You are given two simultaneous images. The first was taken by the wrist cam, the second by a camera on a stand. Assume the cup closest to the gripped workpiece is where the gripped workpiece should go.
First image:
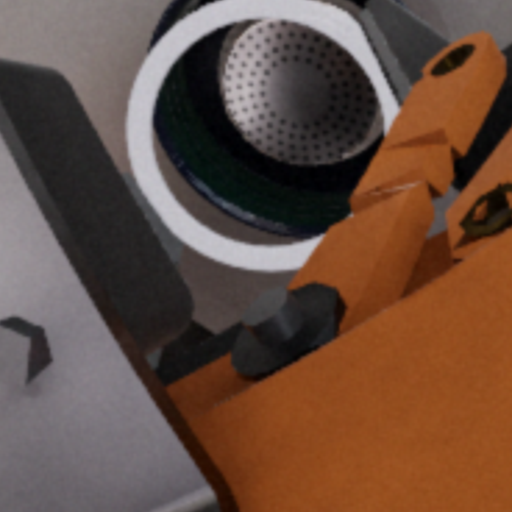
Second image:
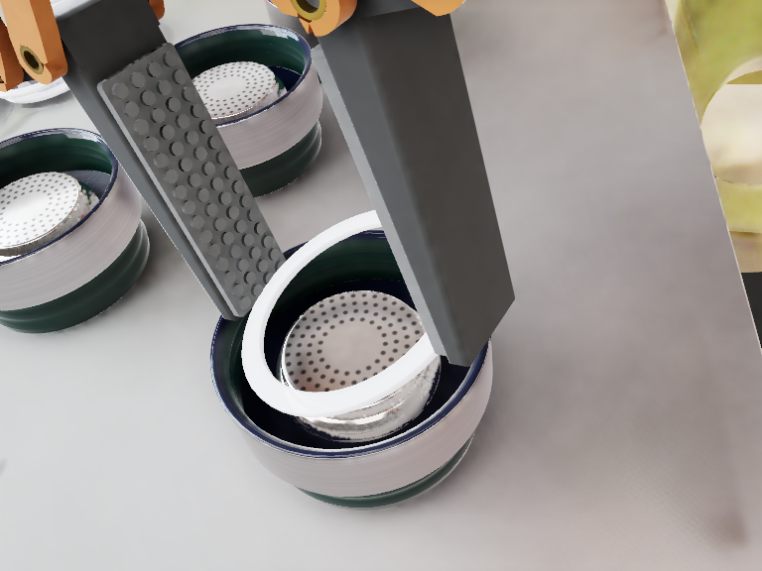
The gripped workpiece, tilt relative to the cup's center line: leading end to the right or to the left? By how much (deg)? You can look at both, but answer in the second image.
17 degrees right

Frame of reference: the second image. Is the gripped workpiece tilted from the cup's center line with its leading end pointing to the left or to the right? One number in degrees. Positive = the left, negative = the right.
-17

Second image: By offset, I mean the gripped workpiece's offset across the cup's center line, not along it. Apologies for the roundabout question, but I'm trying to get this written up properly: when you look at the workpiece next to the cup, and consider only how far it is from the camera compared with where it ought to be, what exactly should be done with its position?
Move it farther from the camera

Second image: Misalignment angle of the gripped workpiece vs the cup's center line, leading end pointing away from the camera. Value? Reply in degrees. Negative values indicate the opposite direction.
-7

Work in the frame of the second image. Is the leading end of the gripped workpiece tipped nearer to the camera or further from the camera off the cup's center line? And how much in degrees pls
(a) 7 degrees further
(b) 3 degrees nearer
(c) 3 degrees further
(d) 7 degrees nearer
d

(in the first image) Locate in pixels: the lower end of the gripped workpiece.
[266, 134]

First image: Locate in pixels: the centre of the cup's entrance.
[290, 105]

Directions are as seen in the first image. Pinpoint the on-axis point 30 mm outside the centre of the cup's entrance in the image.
[246, 169]

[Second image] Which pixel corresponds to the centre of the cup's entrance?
[347, 328]

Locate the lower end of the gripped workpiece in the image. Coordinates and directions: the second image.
[353, 304]

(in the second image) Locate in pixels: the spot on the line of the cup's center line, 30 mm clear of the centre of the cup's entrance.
[321, 241]

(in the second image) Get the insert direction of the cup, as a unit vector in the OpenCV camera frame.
[0.15, 0.65, 0.74]

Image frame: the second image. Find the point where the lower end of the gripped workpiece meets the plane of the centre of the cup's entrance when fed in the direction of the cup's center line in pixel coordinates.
[361, 330]

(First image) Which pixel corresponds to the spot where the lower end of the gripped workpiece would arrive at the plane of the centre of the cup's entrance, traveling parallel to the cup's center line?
[279, 115]

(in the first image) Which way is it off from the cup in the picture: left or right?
Left

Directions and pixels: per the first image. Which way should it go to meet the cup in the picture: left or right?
Right
